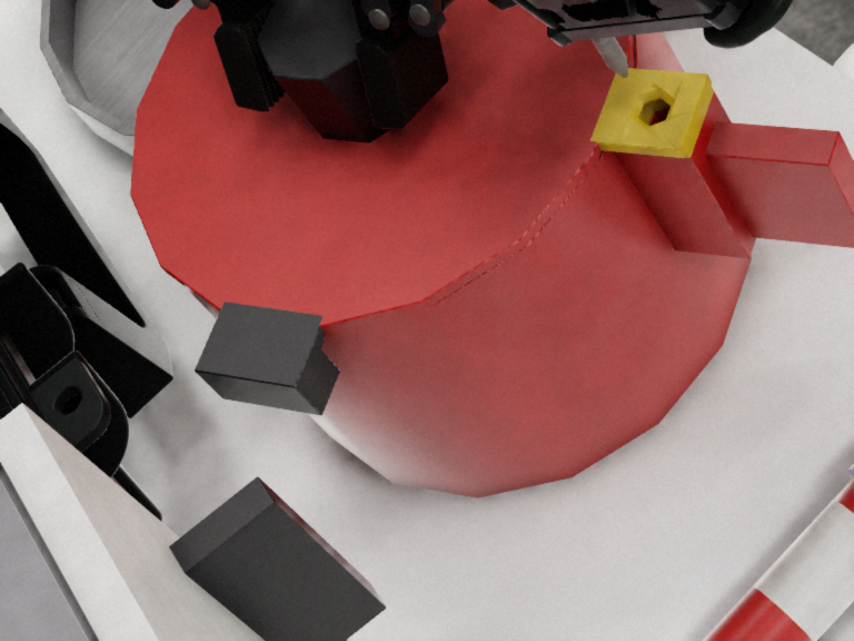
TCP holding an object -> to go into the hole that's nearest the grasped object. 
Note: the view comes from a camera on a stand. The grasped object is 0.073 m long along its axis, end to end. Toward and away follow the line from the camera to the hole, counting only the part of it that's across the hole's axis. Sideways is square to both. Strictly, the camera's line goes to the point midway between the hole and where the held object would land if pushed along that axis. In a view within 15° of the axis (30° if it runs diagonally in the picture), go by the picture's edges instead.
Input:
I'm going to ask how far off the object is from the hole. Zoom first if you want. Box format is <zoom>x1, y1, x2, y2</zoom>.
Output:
<zoom>540, 20, 700, 180</zoom>
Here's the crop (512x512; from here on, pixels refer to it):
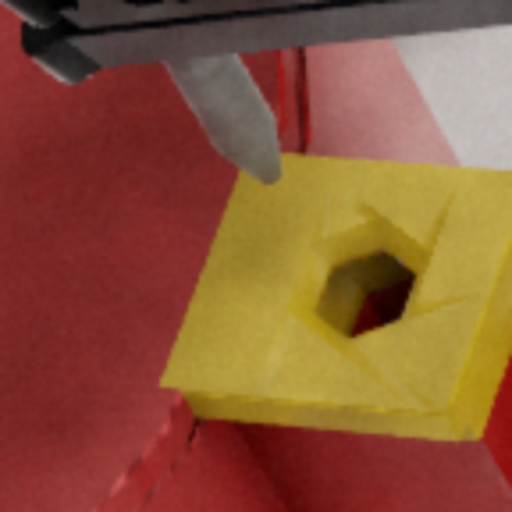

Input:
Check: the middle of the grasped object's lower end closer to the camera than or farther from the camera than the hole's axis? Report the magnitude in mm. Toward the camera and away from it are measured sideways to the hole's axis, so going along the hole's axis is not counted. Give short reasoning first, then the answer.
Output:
Leading end at (272, 177), hole at (358, 282)
Gap along the axis ≈ 8.5 mm
Pushed straight in, it lands at (318, 255)
Its miss has a component of 43.1 px farther from the camera
Scale that way ≈ 12.46 px/mm
Offset = 43.1 / 12.46 = 3.5 mm
Answer: Farther, 3.5 mm

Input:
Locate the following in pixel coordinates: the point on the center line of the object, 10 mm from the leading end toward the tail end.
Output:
(215, 83)

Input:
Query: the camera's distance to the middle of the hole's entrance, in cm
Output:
46.6 cm

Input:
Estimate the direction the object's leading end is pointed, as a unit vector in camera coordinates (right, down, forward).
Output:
[0.40, 0.48, 0.78]

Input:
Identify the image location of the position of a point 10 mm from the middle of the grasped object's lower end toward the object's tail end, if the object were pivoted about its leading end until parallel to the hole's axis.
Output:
(215, 82)

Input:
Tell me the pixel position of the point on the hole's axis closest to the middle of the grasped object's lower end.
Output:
(312, 203)
